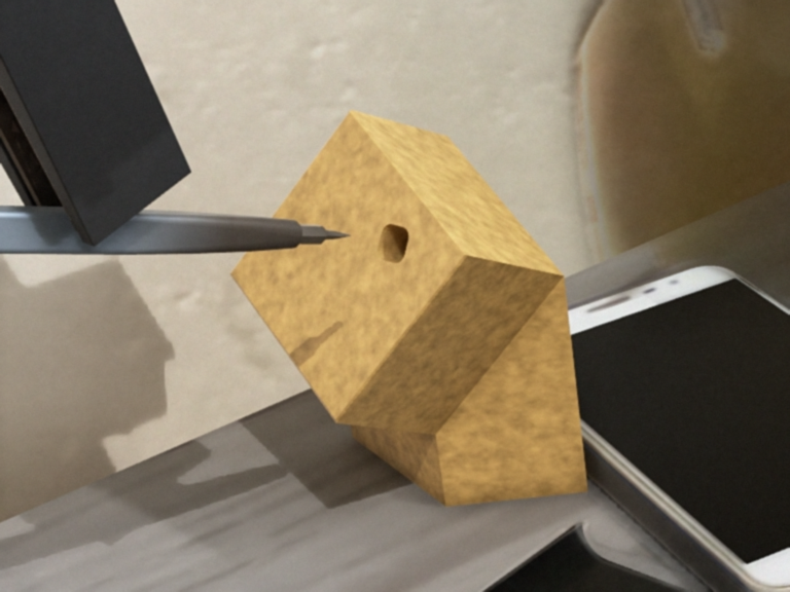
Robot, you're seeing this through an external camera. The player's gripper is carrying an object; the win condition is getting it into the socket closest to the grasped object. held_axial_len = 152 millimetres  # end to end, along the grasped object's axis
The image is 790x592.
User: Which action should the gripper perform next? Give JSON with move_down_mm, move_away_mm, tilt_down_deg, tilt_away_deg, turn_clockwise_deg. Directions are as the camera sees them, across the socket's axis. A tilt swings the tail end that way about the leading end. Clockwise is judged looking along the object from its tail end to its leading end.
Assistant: {"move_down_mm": -0.2, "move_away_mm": 11.3, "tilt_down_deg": -8, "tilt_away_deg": -8, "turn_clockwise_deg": 0}
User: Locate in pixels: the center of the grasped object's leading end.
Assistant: (347, 235)
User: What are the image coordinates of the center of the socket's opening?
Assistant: (393, 243)
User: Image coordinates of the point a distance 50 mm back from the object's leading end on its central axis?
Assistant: (156, 231)
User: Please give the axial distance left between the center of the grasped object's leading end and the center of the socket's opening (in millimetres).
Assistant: 28.1 mm
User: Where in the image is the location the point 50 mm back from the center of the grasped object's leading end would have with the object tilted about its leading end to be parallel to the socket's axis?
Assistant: (183, 200)
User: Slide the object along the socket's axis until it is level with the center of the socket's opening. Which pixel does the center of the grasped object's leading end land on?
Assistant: (429, 252)
